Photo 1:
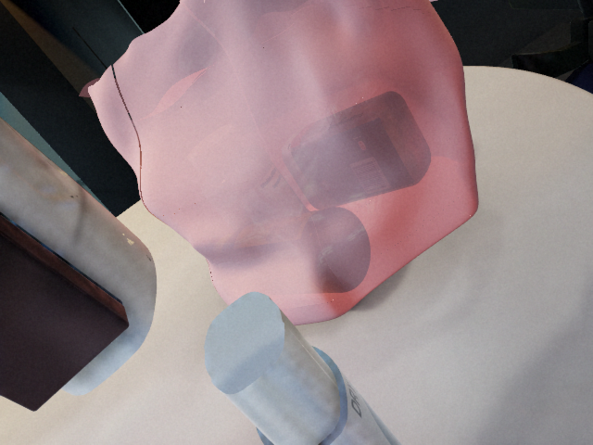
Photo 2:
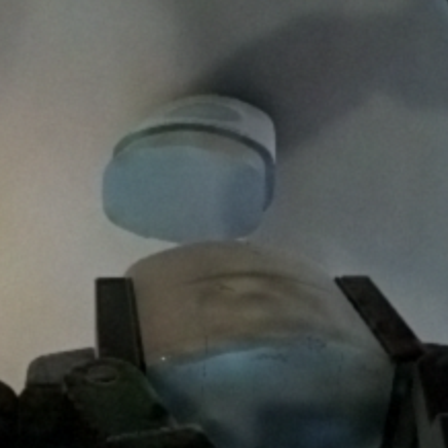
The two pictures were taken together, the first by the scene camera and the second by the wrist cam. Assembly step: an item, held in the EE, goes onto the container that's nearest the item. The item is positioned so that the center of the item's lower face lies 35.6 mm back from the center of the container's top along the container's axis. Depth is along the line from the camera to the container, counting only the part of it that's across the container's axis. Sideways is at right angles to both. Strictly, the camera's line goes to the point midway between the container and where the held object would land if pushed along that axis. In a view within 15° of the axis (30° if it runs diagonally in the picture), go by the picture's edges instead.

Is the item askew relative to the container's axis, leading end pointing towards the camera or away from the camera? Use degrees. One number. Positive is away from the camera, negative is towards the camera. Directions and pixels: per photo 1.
12

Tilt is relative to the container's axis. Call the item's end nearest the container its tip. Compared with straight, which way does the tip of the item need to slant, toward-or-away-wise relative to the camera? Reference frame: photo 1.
Toward the camera

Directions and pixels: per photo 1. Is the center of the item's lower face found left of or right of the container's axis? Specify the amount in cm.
left, 1.76 cm

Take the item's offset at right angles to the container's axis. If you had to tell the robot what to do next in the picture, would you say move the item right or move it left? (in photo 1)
I'd say move it right.

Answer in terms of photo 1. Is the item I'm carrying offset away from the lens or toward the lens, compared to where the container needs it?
It's offset toward the lens.

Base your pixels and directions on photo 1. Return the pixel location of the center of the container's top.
(241, 336)

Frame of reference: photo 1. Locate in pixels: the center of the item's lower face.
(101, 303)

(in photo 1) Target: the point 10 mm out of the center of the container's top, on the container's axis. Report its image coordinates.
(218, 311)

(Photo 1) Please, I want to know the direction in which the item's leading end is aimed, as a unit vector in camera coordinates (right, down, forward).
[0.52, 0.62, 0.58]

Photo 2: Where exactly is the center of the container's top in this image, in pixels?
(182, 195)

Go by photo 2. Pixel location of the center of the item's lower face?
(227, 305)

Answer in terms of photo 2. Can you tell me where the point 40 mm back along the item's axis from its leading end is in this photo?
(261, 400)

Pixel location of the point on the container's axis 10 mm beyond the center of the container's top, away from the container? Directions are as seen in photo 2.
(177, 205)

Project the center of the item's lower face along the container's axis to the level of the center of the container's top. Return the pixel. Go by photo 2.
(236, 257)

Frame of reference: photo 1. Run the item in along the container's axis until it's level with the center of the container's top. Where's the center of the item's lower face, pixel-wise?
(205, 403)

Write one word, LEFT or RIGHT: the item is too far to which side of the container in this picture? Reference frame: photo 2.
RIGHT

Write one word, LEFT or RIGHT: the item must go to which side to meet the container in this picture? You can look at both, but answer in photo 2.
LEFT
